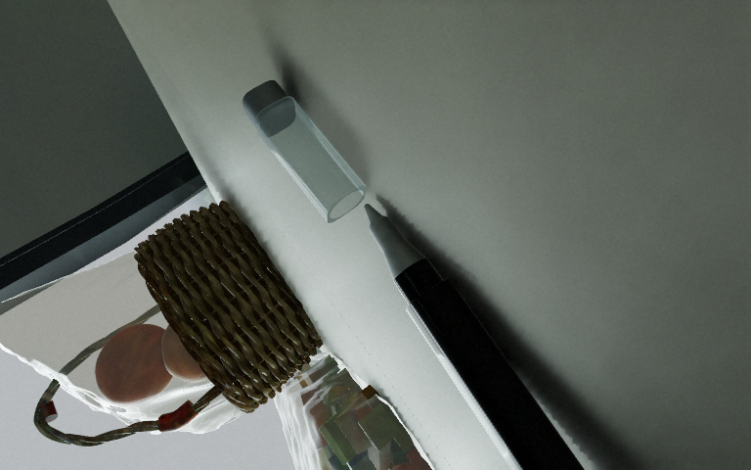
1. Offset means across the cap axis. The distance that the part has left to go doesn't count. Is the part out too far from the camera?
Yes
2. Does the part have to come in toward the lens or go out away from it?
in
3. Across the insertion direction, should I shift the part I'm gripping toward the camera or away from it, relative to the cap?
I should shift it toward the camera.
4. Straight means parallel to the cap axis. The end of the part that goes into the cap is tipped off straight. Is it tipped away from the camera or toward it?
away
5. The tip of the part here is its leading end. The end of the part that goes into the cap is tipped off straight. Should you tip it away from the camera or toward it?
toward
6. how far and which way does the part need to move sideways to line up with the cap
3.2 mm left
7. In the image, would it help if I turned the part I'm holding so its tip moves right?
No
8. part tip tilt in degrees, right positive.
5
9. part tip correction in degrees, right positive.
-5
